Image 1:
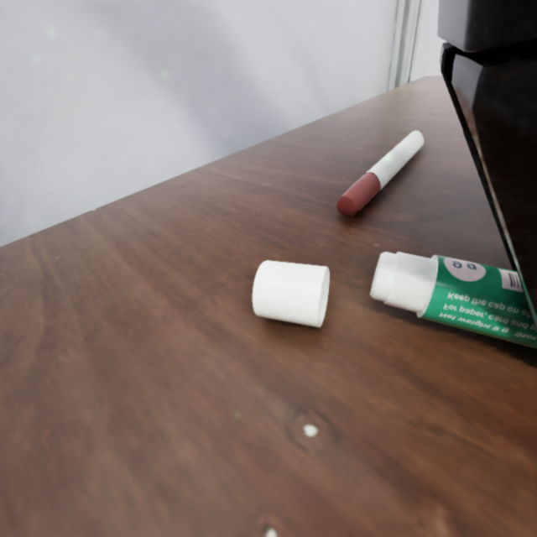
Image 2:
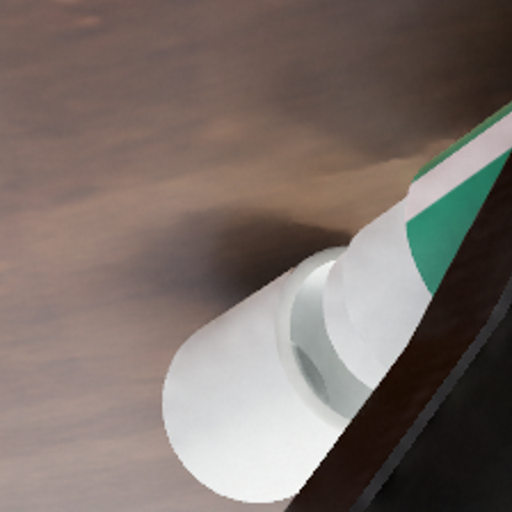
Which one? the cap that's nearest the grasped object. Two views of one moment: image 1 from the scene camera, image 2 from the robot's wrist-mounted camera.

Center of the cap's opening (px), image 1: [324, 297]
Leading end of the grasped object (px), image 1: [375, 274]
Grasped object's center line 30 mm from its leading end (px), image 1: [485, 300]
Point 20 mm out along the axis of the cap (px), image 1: [391, 306]
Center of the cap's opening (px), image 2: [367, 340]
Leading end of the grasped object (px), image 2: [388, 326]
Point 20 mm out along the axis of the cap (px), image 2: [495, 265]
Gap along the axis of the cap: 0.014 m
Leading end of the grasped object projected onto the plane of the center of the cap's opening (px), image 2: [296, 380]
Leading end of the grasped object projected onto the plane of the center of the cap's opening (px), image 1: [328, 269]

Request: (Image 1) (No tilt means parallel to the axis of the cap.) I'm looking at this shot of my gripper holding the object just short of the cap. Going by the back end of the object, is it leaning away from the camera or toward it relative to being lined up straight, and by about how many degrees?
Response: Away from the camera, 1.7°

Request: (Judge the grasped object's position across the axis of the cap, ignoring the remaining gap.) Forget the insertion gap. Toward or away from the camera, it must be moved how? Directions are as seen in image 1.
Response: Toward the camera

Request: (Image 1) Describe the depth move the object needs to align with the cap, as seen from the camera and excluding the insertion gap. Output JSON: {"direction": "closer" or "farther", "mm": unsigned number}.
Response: {"direction": "closer", "mm": 1}
